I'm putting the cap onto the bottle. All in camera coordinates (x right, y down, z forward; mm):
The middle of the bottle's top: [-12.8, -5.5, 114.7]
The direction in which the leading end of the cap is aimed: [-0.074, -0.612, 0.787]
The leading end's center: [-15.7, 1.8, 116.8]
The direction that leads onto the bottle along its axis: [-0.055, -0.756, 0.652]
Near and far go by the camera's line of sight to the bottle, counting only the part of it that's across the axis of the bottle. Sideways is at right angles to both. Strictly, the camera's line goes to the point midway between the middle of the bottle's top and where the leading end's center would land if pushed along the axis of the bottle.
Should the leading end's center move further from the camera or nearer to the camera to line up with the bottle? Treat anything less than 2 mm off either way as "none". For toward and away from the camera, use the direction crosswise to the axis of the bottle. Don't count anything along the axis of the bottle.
nearer
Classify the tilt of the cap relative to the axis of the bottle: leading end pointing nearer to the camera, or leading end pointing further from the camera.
further
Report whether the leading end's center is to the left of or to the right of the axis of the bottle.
left
